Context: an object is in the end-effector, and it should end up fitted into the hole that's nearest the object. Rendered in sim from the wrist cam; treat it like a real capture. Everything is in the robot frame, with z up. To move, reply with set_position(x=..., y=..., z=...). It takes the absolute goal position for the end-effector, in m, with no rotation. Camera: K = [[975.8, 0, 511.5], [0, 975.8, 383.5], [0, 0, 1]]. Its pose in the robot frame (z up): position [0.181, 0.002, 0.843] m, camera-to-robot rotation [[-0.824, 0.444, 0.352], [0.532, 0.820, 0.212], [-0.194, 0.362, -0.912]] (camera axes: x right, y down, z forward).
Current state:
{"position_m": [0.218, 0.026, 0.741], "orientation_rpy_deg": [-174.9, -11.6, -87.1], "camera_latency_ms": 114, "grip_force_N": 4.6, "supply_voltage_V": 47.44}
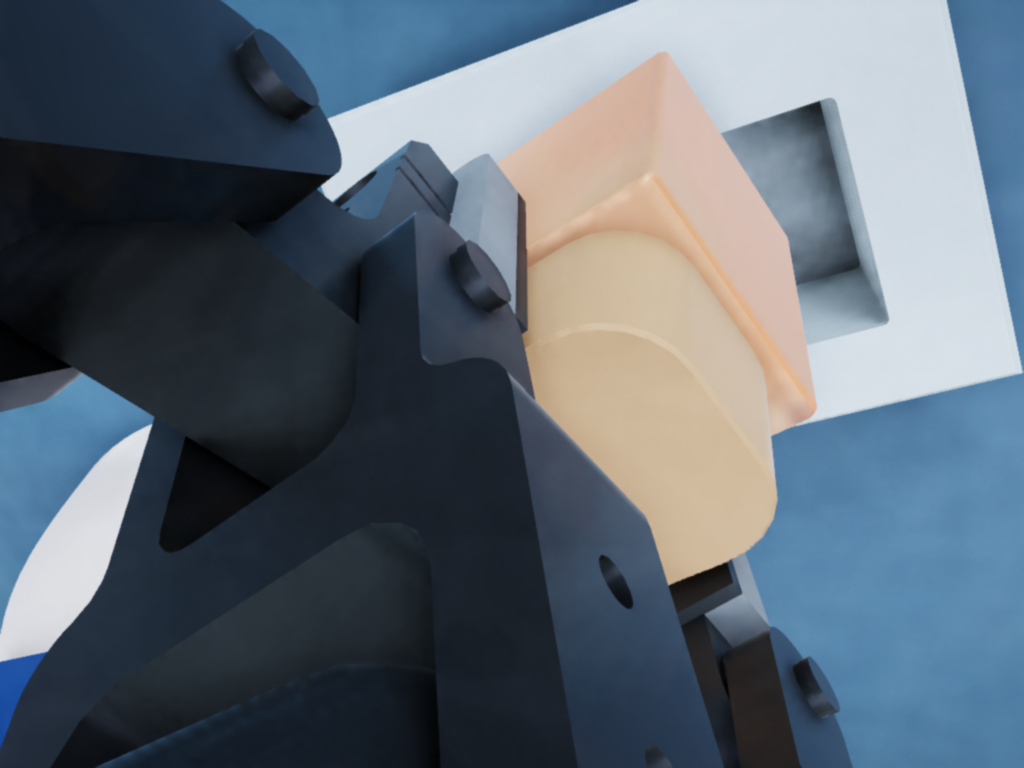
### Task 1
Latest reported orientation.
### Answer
[-174.9, -11.6, -87.1]
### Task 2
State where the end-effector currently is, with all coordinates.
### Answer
[0.218, 0.026, 0.741]
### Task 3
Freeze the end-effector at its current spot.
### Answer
set_position(x=0.218, y=0.026, z=0.741)
